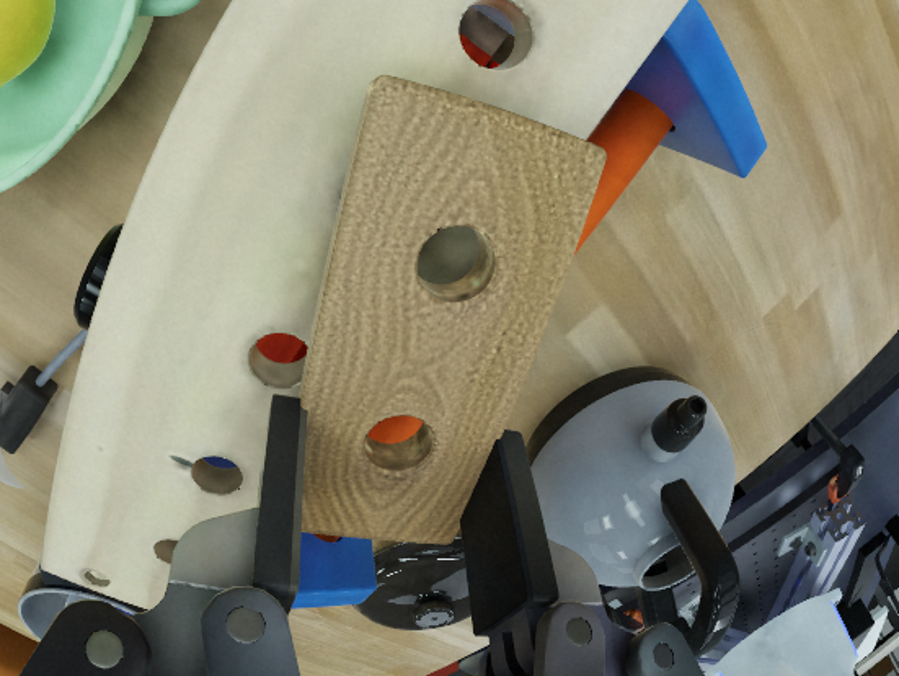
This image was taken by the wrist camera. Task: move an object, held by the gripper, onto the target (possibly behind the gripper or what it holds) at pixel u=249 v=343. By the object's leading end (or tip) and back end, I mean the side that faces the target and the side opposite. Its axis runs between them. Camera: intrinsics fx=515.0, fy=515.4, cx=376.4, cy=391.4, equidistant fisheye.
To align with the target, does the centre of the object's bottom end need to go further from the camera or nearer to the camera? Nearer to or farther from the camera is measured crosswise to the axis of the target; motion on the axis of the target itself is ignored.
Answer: Further
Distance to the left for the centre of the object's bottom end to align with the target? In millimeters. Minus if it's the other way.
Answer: 33.9
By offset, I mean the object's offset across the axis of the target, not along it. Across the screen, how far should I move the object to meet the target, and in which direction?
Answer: 33.9 mm to the left
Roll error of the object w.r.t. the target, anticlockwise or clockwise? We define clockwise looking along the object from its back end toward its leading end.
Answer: Anticlockwise
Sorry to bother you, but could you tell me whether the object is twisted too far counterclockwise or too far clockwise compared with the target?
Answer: Counterclockwise
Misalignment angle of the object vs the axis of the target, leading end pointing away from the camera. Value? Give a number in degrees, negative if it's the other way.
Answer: 5
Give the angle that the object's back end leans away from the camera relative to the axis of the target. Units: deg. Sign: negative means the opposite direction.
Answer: -5
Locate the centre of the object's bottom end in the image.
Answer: (416, 338)
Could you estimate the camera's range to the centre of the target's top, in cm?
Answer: 11.2 cm
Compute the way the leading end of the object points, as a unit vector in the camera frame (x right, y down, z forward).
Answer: [-0.11, -0.51, 0.85]
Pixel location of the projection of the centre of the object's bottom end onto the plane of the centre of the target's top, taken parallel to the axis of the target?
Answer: (408, 313)
